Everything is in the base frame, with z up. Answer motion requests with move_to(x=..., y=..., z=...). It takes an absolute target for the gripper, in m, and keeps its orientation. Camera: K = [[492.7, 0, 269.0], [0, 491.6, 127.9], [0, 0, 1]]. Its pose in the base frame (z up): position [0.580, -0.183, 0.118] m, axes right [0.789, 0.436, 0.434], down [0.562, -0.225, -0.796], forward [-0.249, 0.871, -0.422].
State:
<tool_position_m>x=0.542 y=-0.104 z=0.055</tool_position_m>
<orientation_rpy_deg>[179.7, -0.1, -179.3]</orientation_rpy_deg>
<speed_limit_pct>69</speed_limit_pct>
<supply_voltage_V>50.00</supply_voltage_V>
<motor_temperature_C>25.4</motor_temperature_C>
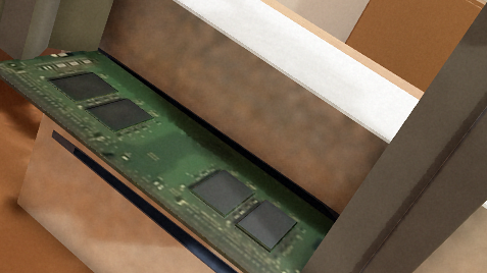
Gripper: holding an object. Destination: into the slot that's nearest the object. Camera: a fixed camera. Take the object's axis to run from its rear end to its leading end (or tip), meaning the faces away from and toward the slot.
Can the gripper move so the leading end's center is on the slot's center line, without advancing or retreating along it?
move_to(x=0.543, y=-0.104, z=0.053)

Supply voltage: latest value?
50.00 V
